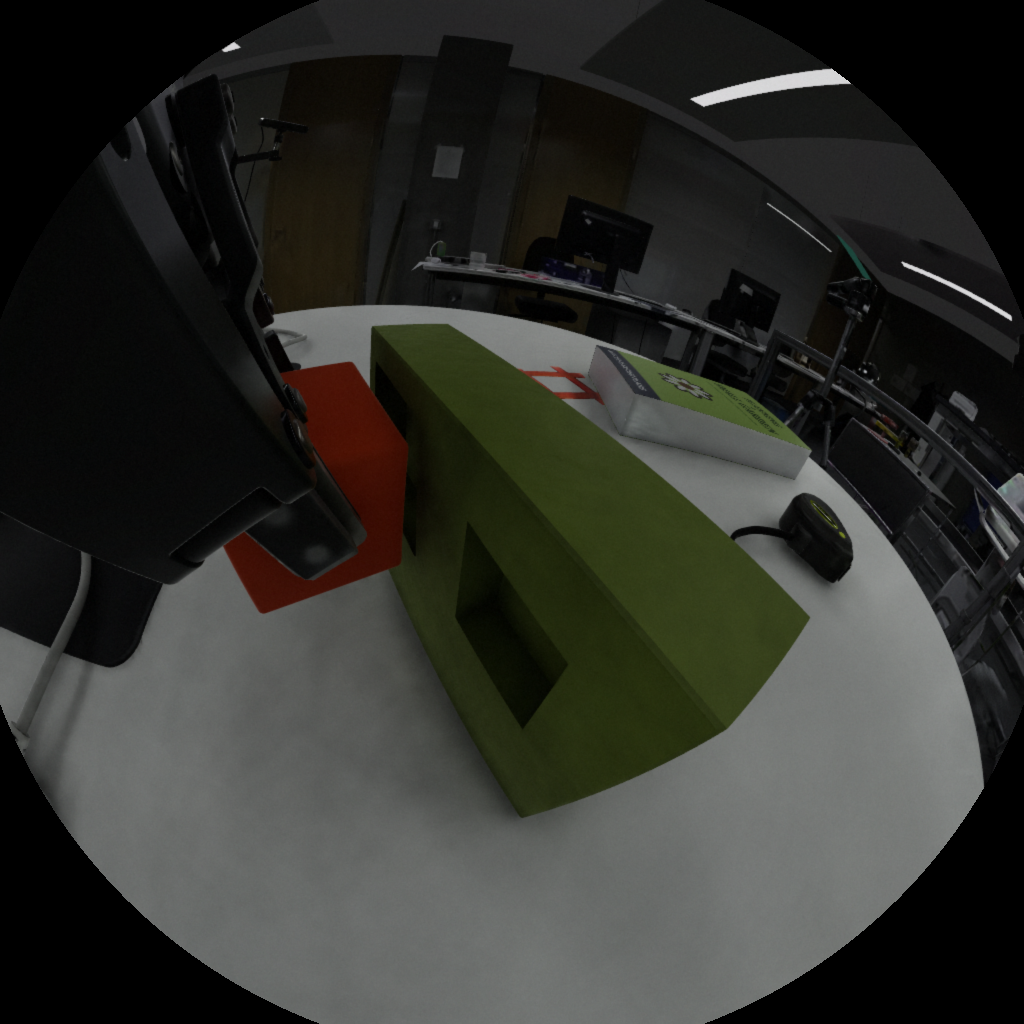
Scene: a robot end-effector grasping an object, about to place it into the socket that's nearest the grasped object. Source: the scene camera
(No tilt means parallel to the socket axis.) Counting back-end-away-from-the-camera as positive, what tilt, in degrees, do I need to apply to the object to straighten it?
4.9 degrees
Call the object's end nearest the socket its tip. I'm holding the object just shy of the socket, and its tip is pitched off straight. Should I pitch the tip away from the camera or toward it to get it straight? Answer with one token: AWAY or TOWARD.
TOWARD
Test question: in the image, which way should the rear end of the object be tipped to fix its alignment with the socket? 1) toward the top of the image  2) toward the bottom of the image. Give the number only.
1
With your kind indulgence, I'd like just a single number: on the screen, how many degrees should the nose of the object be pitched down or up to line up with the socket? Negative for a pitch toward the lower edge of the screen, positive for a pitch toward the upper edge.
-3.4°
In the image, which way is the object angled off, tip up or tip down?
Tip up
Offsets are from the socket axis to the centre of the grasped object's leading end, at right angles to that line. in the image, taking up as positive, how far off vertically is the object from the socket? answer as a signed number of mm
-1.2 mm
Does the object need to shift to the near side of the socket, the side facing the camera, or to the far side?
far
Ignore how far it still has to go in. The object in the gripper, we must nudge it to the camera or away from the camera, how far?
Away from the camera, 6.2 mm.
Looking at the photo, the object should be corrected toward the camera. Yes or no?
No
